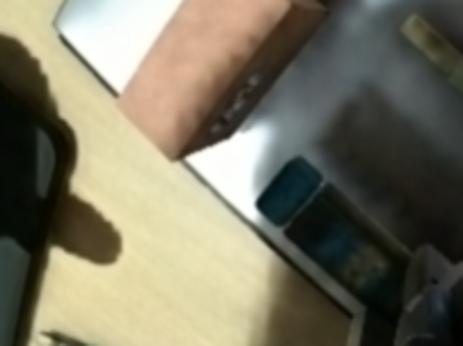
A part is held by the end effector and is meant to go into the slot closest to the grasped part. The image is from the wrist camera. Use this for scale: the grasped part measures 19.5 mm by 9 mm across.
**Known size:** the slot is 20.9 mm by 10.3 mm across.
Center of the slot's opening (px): (238, 101)
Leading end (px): (274, 178)
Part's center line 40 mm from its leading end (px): (380, 274)
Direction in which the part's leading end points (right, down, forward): [-0.74, -0.67, -0.03]
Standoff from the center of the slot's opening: 20 mm
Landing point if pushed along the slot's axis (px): (221, 130)
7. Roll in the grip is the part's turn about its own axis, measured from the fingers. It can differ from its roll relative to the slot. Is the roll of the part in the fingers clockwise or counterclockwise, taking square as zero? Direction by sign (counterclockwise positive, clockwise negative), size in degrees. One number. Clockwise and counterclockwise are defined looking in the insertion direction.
10
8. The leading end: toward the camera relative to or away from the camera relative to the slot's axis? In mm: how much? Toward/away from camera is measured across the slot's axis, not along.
Can't tell exactly from this view: somewhere between 2 mm away and 13 mm away. A closer look or another angle would help.
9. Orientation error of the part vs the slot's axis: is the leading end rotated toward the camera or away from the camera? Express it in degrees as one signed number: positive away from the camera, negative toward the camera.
-1
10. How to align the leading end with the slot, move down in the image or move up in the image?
Up
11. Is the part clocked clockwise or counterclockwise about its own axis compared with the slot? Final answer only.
Counterclockwise
